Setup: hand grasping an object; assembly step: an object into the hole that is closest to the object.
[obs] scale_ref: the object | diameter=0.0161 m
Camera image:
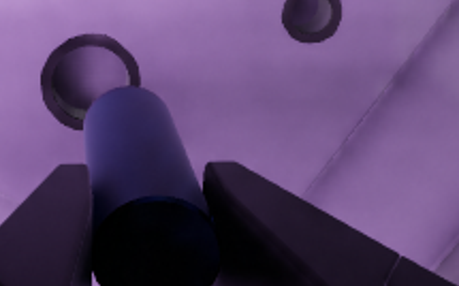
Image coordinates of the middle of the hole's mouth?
x=90, y=84
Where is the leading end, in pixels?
x=127, y=128
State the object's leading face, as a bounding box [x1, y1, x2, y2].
[83, 85, 172, 169]
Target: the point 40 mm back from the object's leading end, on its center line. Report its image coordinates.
x=149, y=224
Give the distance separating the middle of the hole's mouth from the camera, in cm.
17.6 cm
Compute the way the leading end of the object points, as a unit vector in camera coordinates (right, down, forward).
[0.02, -0.30, 0.95]
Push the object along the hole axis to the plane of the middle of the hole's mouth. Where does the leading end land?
x=115, y=79
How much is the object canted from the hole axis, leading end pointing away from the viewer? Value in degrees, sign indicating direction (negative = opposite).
+1
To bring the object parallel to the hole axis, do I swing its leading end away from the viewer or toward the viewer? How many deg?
toward, 1 deg
